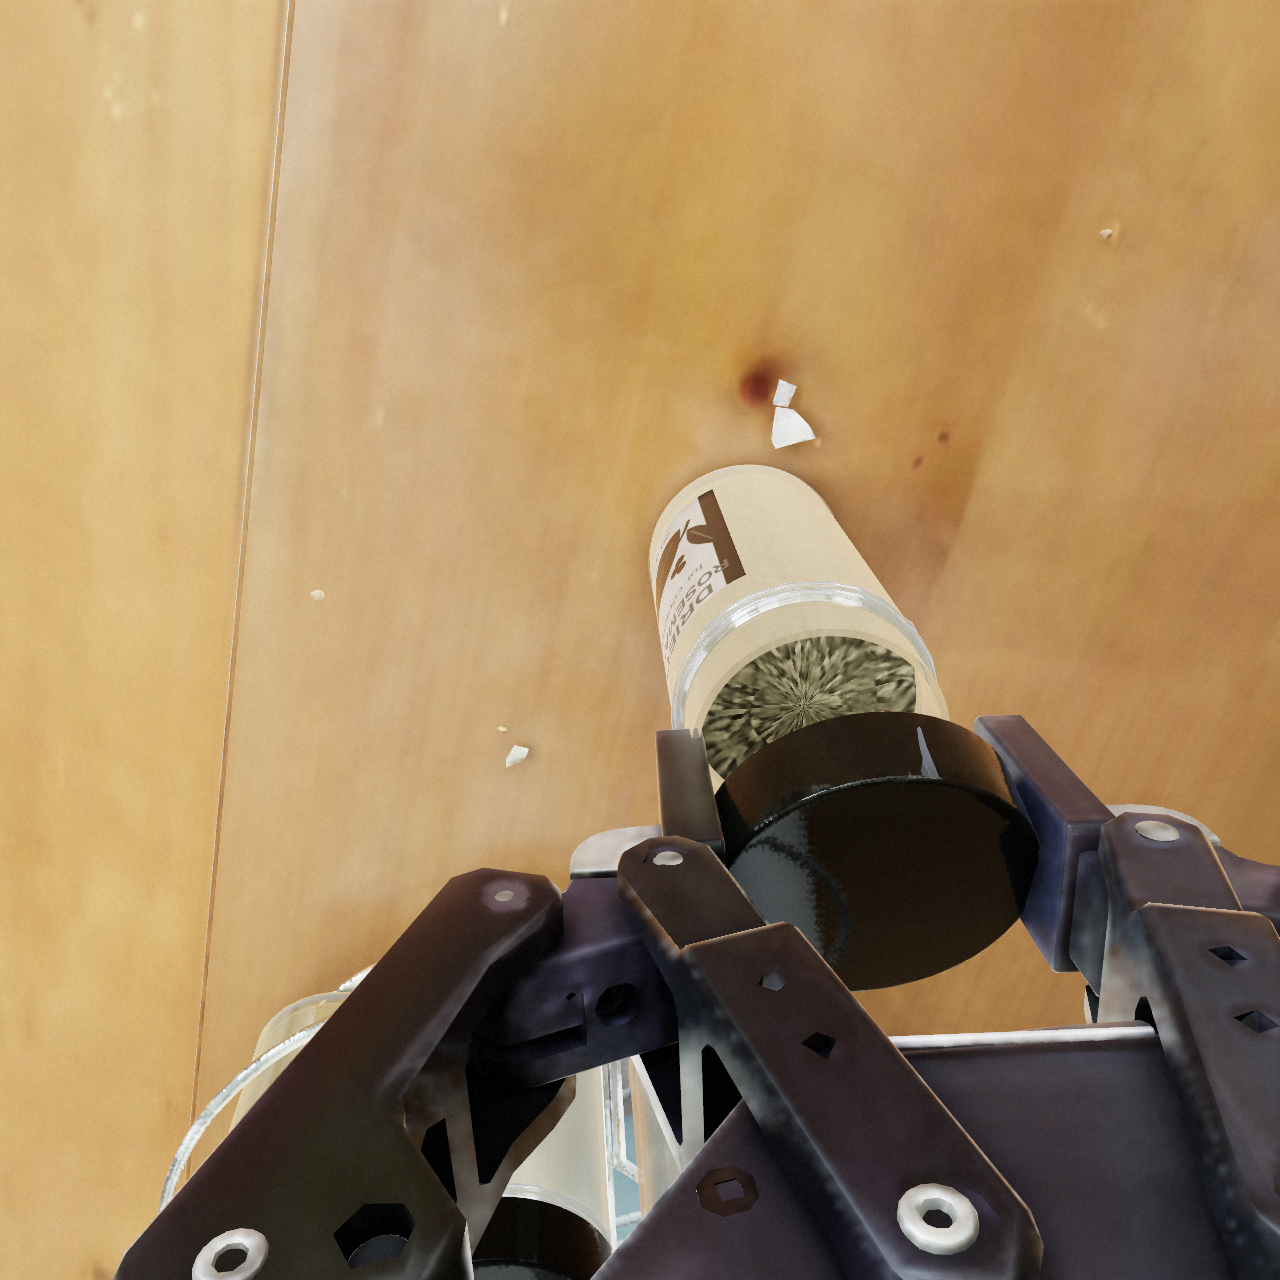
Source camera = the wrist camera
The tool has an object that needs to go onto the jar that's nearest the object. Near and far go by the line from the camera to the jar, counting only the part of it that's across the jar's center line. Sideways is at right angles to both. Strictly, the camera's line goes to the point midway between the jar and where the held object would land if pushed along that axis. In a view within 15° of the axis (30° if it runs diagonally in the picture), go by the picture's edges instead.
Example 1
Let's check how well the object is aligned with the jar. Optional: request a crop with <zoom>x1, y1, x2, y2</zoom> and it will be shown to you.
<zoom>480, 430, 1060, 1010</zoom>
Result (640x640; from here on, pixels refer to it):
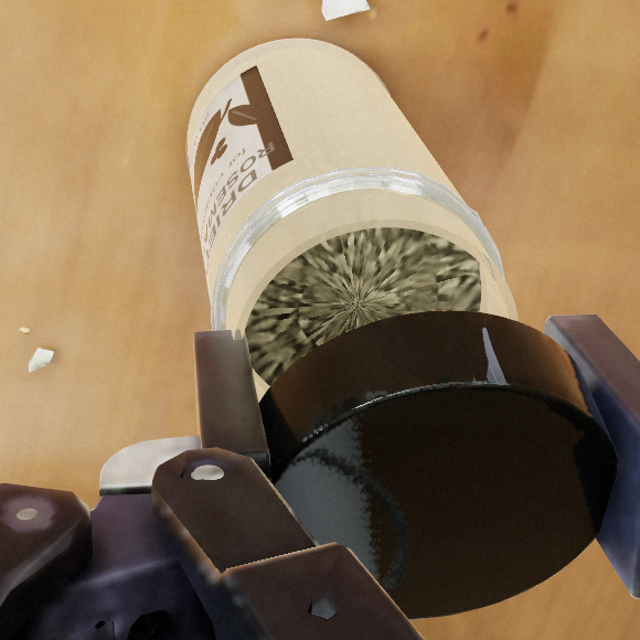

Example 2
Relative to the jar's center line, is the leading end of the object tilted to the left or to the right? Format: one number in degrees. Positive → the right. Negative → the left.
5

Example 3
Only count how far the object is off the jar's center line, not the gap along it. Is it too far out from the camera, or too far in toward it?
Too far out from the camera, 7 mm.

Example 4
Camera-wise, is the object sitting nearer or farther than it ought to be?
farther

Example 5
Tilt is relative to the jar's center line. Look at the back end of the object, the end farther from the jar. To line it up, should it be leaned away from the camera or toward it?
Toward it
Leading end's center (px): [415, 437]
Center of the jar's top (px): [376, 351]
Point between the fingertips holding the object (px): [391, 383]
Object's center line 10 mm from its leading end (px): [433, 498]
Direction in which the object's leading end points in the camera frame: [-0.06, -0.62, 0.79]
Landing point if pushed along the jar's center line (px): [396, 390]
